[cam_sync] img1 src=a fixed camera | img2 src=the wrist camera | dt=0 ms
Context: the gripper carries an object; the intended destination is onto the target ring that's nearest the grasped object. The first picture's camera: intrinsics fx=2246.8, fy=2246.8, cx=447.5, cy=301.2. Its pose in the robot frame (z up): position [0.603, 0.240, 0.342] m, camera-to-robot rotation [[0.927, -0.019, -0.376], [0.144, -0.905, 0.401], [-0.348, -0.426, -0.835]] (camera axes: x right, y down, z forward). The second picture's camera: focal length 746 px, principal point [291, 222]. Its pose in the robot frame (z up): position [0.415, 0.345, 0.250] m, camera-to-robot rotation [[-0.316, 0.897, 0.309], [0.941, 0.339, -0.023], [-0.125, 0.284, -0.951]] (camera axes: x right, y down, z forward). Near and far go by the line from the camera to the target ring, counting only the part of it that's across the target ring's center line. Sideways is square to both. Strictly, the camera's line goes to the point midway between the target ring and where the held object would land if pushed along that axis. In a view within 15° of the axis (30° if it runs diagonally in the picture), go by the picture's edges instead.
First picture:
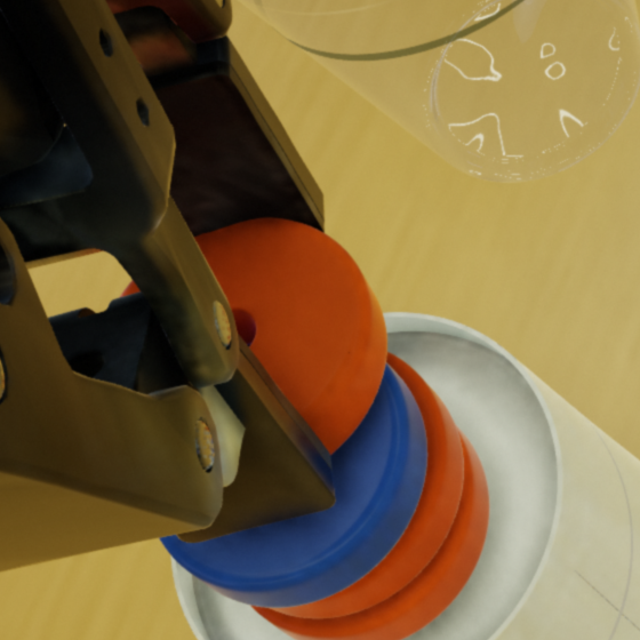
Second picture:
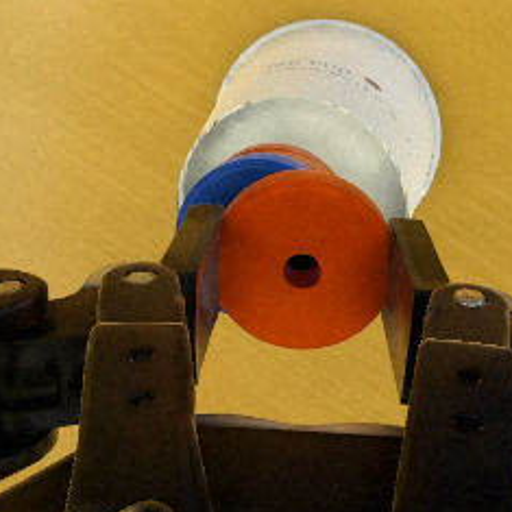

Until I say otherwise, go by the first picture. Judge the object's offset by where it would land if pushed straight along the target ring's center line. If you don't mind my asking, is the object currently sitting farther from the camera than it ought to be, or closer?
farther
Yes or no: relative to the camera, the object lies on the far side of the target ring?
Yes
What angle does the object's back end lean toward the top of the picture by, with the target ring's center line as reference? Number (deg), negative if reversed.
7.0
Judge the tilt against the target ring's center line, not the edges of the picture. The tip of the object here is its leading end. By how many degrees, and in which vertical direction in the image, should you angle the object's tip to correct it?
7.0° up
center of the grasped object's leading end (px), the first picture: [254, 372]
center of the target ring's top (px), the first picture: [268, 448]
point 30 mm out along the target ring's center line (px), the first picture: [163, 353]
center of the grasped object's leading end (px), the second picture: [302, 252]
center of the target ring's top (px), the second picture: [257, 245]
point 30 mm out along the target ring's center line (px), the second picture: [228, 298]
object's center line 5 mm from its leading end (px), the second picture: [302, 261]
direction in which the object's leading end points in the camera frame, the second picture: [0.03, -0.36, 0.93]
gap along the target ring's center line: 2.2 mm
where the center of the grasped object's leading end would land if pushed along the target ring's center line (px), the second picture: [304, 248]
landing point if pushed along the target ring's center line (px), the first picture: [261, 379]
